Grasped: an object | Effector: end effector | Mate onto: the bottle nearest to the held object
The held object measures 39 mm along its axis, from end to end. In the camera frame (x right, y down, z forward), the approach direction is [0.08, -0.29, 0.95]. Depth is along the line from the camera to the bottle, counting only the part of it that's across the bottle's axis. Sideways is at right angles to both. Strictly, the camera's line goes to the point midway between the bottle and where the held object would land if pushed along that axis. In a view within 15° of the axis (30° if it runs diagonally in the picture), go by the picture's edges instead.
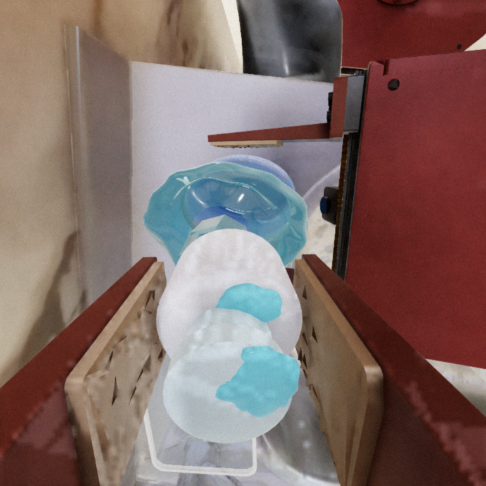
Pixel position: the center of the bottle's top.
(213, 260)
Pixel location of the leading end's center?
(230, 282)
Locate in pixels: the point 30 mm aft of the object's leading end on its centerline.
(229, 358)
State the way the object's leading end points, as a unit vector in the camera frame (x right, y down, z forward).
[-0.04, -0.31, 0.95]
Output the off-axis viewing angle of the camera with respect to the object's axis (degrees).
26°
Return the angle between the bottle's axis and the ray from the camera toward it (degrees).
24°
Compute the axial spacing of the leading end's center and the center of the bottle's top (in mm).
21.0 mm
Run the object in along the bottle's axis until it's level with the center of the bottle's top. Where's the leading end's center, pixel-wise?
(238, 256)
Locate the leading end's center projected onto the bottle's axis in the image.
(199, 287)
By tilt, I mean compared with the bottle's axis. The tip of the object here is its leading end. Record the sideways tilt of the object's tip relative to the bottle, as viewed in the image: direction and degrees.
Left, 7°
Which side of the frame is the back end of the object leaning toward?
Right
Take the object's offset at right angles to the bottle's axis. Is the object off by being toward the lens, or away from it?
Toward the lens, 5.0 mm.
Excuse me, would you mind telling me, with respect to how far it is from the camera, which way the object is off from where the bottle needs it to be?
Too near the camera
